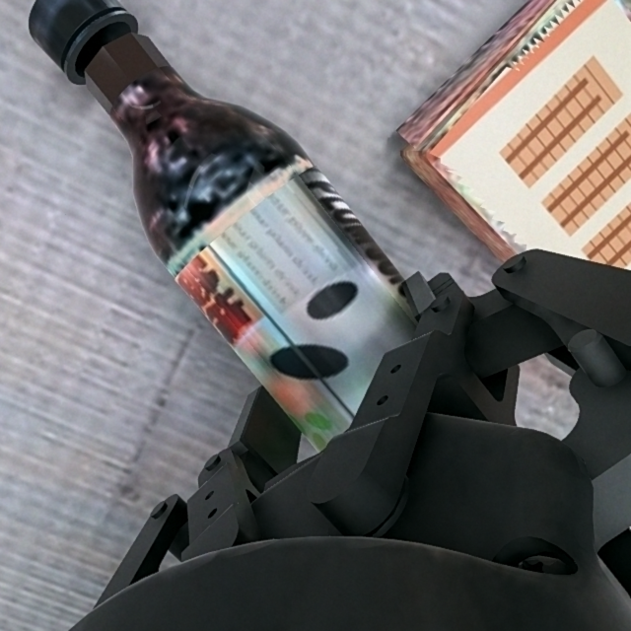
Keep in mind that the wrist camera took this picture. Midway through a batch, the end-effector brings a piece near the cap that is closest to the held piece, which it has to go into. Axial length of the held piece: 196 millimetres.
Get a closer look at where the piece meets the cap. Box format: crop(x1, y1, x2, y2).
crop(0, 0, 320, 320)
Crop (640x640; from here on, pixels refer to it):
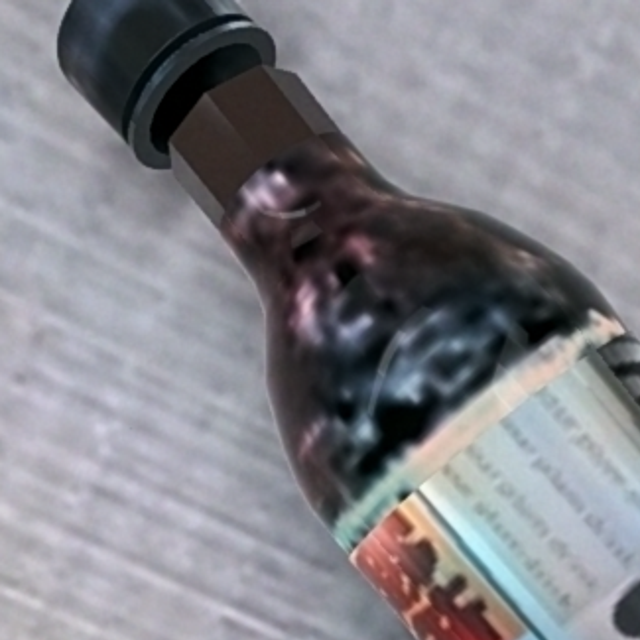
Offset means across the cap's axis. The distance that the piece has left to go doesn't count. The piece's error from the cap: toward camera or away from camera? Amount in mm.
Toward camera, 14.4 mm.
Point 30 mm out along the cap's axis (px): [333, 238]
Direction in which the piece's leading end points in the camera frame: [-0.62, -0.77, -0.15]
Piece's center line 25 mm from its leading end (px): [338, 253]
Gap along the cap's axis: 1.14 cm
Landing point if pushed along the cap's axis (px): [180, 64]
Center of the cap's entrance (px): [207, 101]
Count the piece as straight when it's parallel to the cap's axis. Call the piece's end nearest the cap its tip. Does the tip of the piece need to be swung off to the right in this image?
No.
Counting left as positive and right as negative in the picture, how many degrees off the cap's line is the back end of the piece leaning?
4°
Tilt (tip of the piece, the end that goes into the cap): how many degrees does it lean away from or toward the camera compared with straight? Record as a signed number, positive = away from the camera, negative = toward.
2°
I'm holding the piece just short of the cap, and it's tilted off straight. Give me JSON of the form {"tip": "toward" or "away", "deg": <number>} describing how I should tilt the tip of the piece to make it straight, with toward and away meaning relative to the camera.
{"tip": "toward", "deg": 2}
